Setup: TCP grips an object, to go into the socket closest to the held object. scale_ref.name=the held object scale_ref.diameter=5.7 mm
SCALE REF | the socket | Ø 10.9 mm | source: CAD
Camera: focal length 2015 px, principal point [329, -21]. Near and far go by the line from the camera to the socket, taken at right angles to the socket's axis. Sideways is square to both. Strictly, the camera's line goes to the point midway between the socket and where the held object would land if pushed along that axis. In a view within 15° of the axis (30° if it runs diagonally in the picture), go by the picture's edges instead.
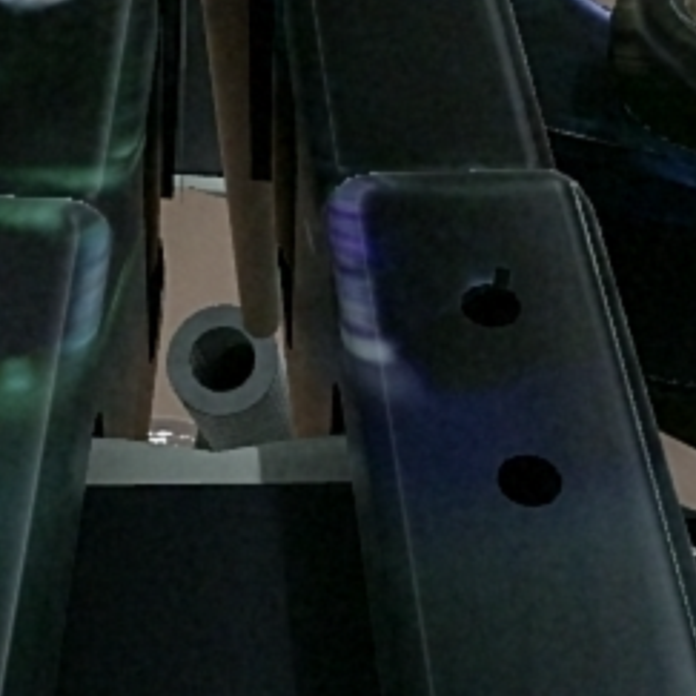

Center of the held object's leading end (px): [261, 319]
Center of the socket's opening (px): [222, 358]
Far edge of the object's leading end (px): [252, 302]
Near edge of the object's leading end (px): [269, 337]
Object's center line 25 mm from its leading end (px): [259, 292]
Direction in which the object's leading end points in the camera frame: [-0.02, 0.31, 0.95]
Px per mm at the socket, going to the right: 6.1
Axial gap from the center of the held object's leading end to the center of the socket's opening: 29.9 mm
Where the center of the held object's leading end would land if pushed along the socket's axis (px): [281, 366]
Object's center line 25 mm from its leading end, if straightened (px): [241, 273]
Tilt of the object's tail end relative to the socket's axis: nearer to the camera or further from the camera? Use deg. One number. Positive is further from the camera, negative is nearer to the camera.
-8
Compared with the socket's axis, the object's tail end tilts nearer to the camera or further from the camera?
Nearer
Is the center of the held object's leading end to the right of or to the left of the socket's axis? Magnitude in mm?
8.1 mm right
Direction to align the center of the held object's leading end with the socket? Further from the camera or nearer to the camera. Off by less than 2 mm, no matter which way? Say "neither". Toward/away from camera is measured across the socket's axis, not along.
Further
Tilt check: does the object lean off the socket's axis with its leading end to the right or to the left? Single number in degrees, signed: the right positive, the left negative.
-3
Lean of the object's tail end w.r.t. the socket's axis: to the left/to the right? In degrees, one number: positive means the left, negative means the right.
-3
